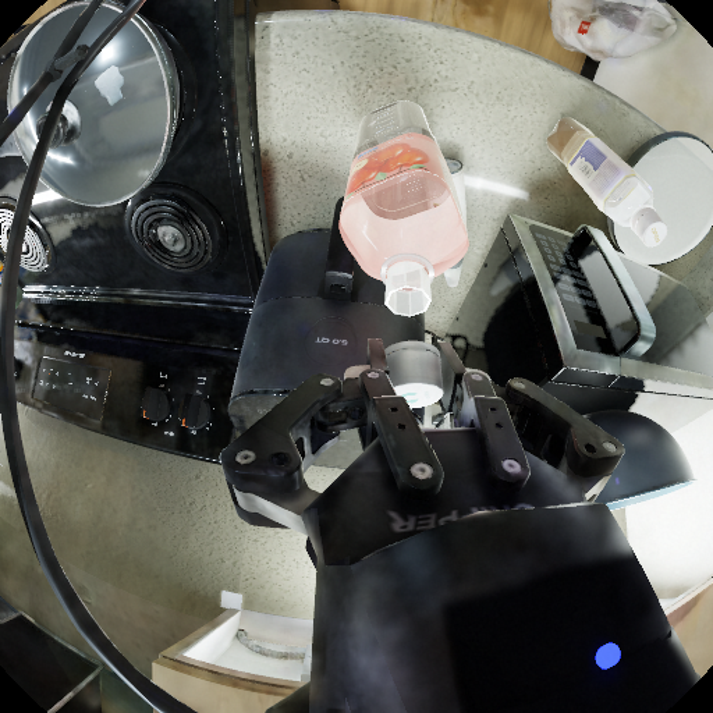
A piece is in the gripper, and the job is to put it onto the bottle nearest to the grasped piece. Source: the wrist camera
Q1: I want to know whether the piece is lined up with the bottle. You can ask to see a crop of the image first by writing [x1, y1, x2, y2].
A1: [320, 270, 490, 440]
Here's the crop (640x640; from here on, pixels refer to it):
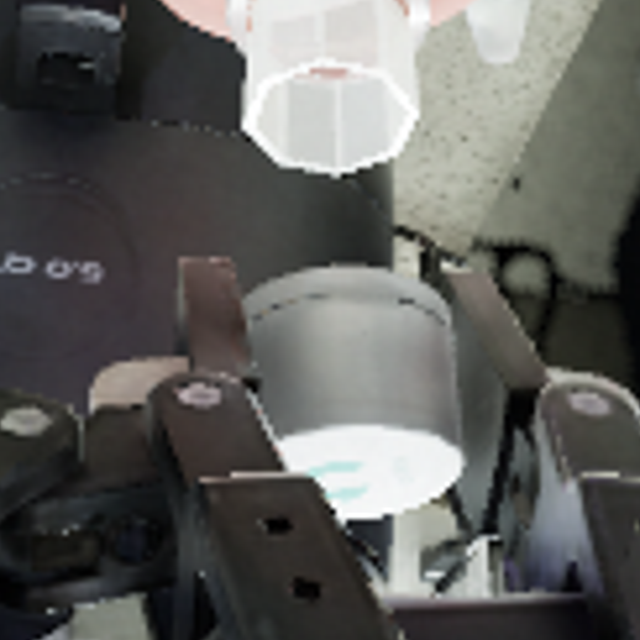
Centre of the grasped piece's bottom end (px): [338, 327]
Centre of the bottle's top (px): [330, 119]
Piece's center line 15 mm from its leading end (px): [346, 423]
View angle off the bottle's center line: 48°
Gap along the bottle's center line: 32 mm
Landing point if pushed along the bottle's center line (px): [334, 149]
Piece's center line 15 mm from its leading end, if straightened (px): [338, 423]
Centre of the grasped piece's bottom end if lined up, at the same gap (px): [334, 299]
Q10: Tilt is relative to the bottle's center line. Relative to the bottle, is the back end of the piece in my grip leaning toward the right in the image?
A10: Yes
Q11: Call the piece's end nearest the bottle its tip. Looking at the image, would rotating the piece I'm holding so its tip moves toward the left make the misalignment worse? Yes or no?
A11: Yes
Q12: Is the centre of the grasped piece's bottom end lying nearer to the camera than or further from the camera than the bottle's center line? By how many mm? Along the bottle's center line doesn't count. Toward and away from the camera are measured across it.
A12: Further, 7 mm
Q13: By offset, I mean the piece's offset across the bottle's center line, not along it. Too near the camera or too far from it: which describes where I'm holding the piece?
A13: Too far from it.
